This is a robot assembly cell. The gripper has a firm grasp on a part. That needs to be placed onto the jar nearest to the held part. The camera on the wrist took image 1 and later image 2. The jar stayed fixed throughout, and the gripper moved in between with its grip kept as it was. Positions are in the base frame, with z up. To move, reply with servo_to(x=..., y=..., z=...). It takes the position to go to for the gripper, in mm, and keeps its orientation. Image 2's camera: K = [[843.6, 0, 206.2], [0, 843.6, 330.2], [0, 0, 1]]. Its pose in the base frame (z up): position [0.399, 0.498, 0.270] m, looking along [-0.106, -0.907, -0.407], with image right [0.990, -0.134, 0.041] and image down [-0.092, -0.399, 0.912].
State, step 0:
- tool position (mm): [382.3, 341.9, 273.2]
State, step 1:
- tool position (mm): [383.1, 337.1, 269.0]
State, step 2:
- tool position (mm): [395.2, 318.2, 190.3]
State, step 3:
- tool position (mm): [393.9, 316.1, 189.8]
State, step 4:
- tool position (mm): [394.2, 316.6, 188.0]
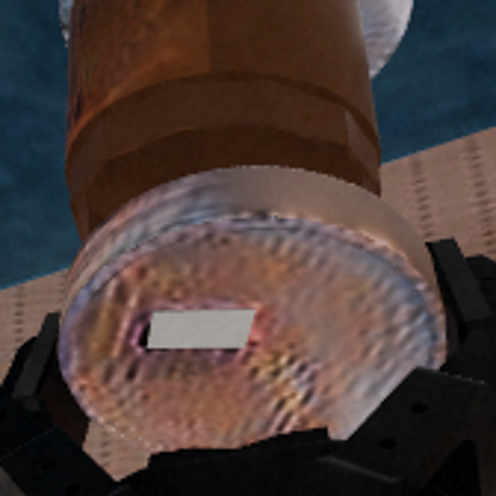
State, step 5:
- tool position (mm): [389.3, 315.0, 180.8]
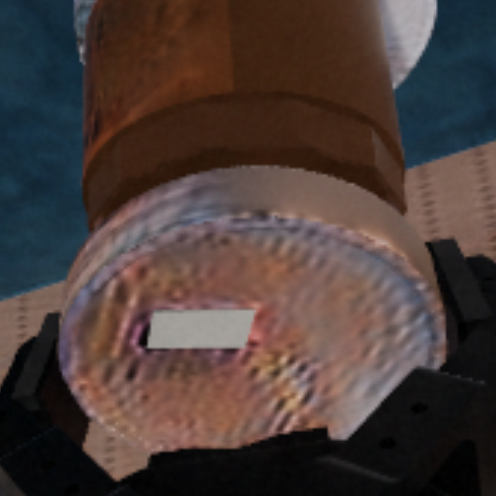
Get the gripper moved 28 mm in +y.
servo_to(x=389.3, y=343.0, z=180.8)
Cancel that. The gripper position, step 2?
[395.2, 318.2, 190.3]
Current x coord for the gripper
389.3
